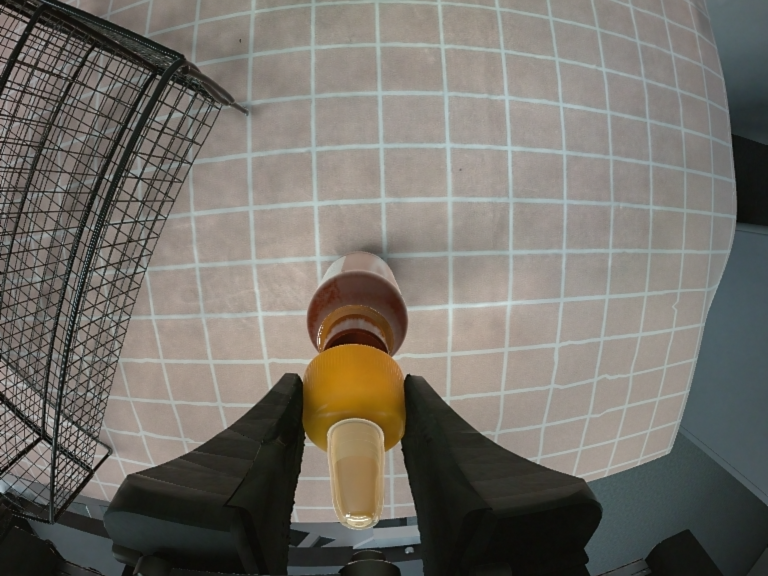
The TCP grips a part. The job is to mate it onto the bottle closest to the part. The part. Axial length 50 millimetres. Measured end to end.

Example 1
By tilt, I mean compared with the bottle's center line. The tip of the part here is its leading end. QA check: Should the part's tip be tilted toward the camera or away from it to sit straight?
The tip should be tilted 16° away from the camera.

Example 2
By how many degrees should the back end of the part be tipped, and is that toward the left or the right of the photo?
2°, toward the left.

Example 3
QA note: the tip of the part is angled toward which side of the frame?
Left
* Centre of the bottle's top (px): (355, 360)
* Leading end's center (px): (353, 383)
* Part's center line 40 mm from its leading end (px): (354, 491)
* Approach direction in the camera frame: [-0.05, -0.21, 0.98]
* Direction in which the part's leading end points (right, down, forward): [-0.06, -0.47, 0.88]
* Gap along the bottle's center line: 18.6 mm
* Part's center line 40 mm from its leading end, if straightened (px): (350, 461)
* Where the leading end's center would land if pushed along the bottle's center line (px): (354, 360)
